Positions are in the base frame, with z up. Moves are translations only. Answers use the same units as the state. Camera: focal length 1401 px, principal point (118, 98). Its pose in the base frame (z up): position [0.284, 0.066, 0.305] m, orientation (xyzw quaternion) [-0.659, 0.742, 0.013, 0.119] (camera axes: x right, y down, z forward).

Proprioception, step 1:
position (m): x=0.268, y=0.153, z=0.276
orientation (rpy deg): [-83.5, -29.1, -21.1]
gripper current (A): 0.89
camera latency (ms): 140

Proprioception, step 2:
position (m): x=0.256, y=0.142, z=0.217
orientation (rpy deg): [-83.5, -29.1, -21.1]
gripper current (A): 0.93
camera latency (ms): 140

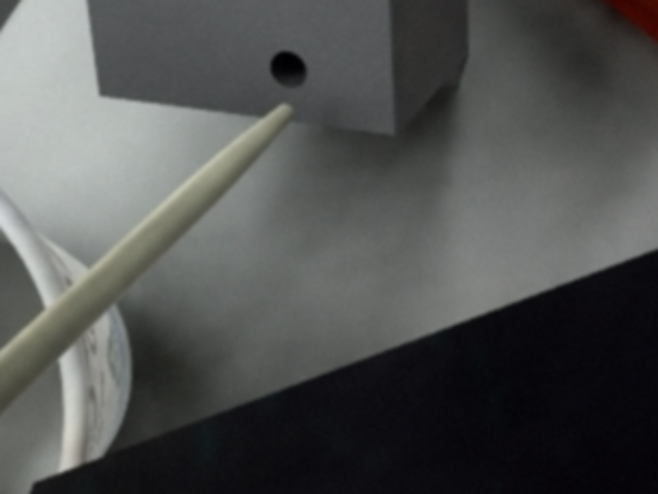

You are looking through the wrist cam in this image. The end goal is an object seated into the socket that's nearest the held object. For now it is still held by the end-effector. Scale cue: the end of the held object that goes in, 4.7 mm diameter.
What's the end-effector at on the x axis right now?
0.256 m
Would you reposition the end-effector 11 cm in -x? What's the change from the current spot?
x=-0.110, y=0.000, z=0.000
